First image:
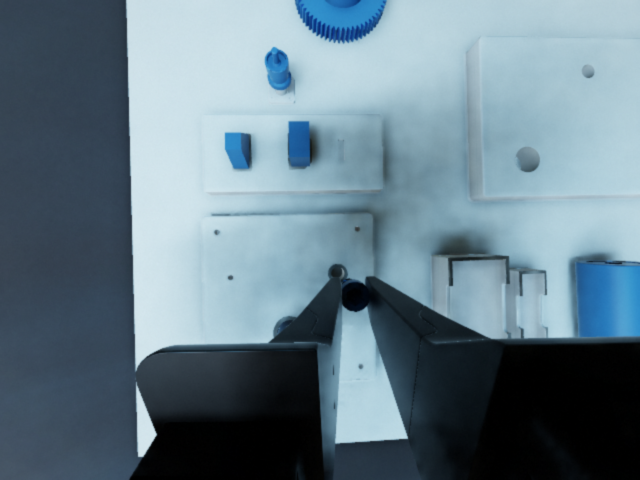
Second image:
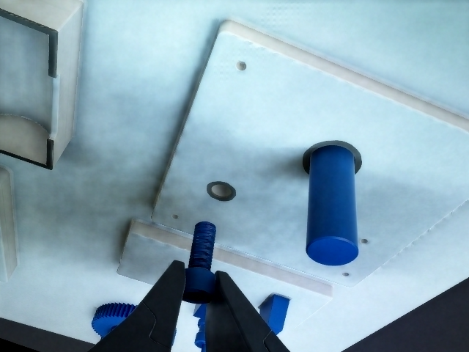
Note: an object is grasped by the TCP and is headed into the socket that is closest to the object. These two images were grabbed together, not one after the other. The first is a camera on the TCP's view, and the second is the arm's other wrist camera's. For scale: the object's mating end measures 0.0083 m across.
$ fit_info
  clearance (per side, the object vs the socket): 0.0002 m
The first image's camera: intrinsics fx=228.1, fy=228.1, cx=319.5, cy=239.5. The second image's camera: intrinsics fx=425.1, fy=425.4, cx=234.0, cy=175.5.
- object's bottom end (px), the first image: [349, 285]
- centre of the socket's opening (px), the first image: [337, 273]
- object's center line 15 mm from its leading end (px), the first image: [351, 290]
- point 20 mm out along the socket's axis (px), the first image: [342, 278]
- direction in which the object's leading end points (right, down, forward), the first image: [0.03, 0.03, 1.00]
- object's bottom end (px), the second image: [205, 227]
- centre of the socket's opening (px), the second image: [221, 191]
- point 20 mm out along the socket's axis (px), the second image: [212, 229]
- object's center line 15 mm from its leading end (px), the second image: [200, 262]
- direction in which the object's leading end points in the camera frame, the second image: [0.09, -0.77, 0.63]
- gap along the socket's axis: 22.6 mm
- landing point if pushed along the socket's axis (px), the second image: [216, 184]
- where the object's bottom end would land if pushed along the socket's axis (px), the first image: [342, 278]
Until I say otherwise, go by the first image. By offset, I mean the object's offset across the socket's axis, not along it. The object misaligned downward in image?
Yes
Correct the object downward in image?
No
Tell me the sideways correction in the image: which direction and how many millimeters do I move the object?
Left, 3.4 mm
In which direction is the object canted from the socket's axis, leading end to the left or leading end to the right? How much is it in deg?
5° right
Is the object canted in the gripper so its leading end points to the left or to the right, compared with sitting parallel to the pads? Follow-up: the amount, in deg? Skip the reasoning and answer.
0°
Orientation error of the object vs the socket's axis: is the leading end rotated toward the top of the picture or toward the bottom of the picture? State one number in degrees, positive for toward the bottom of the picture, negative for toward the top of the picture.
2
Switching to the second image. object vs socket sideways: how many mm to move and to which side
2.7 mm, right
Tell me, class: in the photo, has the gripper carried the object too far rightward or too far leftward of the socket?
It has carried it too far leftward.
